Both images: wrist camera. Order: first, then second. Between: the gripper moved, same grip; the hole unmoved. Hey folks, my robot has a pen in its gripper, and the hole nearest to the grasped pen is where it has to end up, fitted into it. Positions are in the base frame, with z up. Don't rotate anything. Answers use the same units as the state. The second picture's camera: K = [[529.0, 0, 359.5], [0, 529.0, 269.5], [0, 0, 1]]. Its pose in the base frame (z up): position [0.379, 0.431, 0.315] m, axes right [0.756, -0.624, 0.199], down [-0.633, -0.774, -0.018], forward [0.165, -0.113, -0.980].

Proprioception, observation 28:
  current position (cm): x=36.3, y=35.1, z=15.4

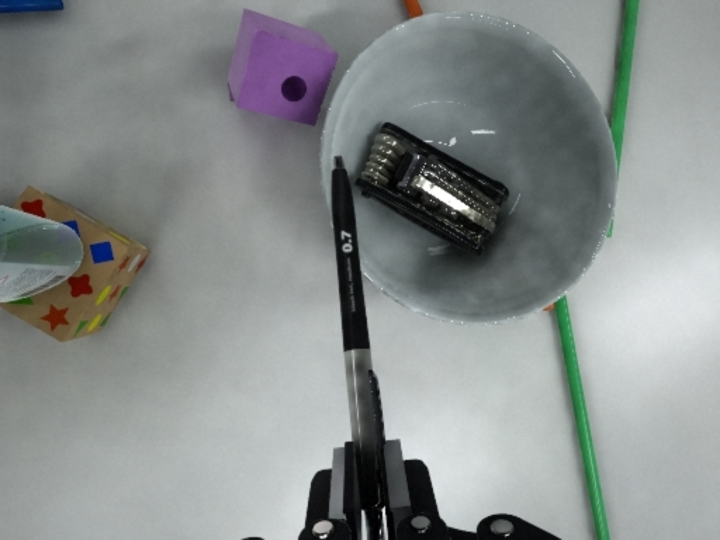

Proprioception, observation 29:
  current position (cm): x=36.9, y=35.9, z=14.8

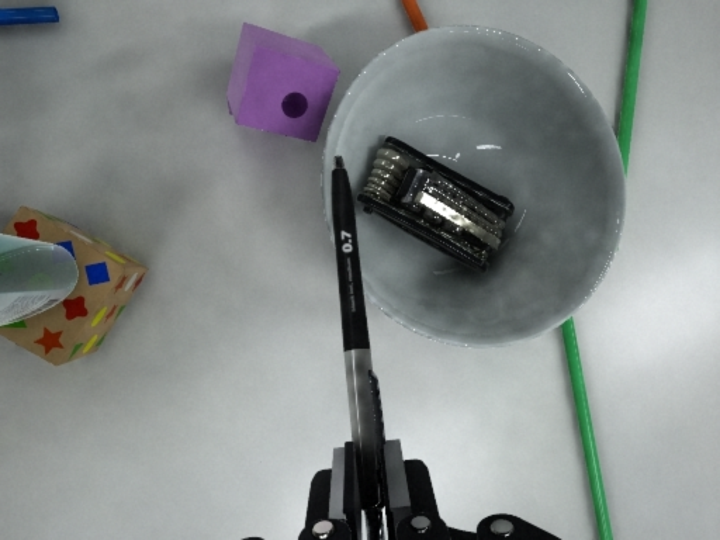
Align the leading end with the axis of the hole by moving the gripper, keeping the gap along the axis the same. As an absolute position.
x=36.4, y=36.1, z=14.8
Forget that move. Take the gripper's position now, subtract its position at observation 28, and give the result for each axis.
x=0.6, y=0.8, z=-0.6
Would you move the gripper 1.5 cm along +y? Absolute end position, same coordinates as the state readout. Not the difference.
x=36.9, y=37.4, z=14.8
